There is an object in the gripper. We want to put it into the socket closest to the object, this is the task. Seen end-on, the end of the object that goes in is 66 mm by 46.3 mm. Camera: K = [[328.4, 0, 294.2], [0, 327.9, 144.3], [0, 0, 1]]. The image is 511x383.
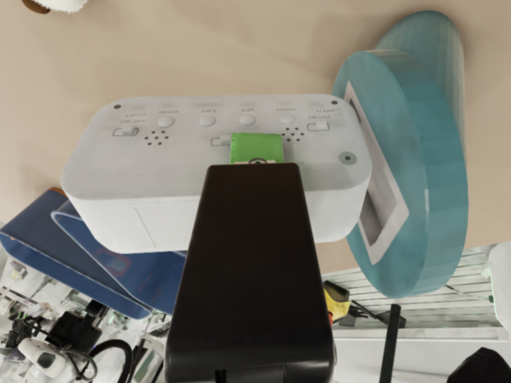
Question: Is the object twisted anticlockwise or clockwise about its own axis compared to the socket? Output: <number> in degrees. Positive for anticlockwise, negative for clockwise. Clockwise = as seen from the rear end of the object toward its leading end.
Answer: 6
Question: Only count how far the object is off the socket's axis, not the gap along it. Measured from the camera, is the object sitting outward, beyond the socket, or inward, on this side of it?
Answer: Inward
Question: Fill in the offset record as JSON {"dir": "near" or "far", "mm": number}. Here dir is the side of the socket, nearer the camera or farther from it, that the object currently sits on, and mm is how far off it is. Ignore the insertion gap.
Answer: {"dir": "near", "mm": 2.7}
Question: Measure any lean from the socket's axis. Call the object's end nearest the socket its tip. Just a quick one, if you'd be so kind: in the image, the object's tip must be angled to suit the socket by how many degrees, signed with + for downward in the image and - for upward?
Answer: -5°
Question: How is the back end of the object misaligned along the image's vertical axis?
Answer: Tilted up
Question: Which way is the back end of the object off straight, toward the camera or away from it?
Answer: Away from the camera, by 4°.
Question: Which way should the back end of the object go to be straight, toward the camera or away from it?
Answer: Toward the camera, by 4°.
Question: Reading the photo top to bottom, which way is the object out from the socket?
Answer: Toward the top
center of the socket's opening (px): [360, 172]
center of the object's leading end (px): [357, 163]
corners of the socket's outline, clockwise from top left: [350, 96], [398, 203], [370, 250], [336, 152]
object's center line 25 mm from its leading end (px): [312, 165]
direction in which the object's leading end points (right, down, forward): [1.00, -0.03, 0.09]
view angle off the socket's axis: 70°
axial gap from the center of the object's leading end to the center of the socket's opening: 2.1 mm
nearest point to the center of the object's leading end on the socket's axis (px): [357, 172]
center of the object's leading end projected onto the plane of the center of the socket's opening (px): [361, 163]
